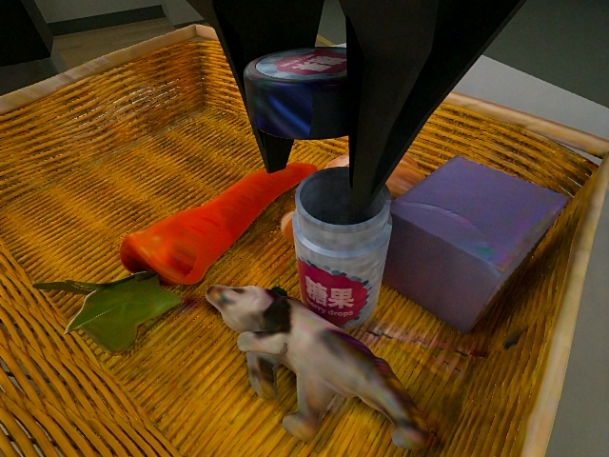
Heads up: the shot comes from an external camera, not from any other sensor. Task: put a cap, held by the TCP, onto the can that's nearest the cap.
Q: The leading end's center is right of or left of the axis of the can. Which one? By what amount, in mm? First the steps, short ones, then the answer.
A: Leading end at (315, 111), can at (342, 194)
Gap along the axis ≈ 32.3 mm
Pushed straight on, it lands at (317, 180)
Its miss has a component of 24.5 px left
Scale that way ≈ 2.33 px/mm
Offset = 24.5 / 2.33 = 10.5 mm
Answer: 10.5 mm left
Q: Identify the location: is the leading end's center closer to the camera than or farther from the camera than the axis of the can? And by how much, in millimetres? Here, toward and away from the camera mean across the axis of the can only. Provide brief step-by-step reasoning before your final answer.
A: Leading end at (315, 111), can at (342, 194)
Gap along the axis ≈ 32.3 mm
Pushed straight on, it lands at (317, 180)
Its miss has a component of 14.2 px farther from the camera
Scale that way ≈ 1.48 px/mm
Offset = 14.2 / 1.48 = 9.6 mm
Answer: 9.6 mm farther
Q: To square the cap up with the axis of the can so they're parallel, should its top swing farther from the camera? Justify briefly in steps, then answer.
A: Leading end at (315, 111)
10 mm back along its center line: (315, 83)
If it were straight, that would be at (315, 85)
The difference has a component of 1.4 px farther from the camera
At about 1.21 px/mm, that's 1.4 / 1.21 = 1.2 mm
Its top leans asin(1.2 / 10) = 7° that way, so its leading end points closer to the camera
Answer: no
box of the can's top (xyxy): [295, 166, 390, 228]
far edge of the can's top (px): (341, 166)
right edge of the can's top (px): (391, 194)
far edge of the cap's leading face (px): (317, 90)
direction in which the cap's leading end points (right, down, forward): [0.05, 0.77, 0.63]
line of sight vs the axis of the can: 50 degrees
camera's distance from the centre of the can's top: 14.5 cm
